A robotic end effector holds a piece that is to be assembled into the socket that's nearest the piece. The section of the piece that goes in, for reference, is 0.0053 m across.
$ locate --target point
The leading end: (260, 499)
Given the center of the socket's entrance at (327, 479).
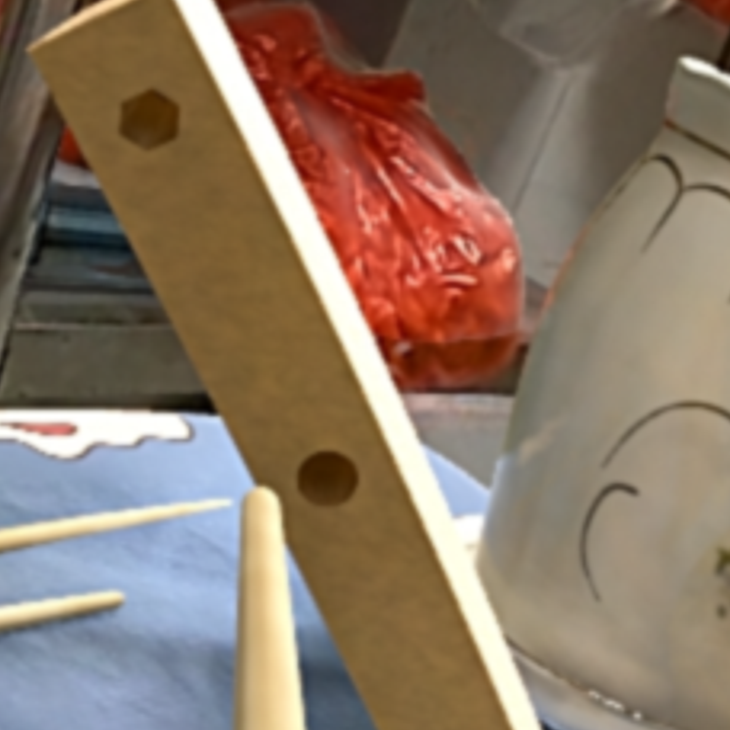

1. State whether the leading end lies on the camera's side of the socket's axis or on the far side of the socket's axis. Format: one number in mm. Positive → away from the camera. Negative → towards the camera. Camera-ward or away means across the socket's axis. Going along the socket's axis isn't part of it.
-4.7
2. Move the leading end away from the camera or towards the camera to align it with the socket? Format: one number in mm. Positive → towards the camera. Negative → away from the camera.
-4.7
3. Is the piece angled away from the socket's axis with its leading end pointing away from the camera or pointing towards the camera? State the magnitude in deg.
towards, 1°
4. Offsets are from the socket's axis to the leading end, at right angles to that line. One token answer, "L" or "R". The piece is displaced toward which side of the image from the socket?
L
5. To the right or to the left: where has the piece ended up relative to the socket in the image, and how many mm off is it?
To the left, 7.5 mm
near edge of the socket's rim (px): (326, 450)
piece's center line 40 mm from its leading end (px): (267, 696)
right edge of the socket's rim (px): (358, 477)
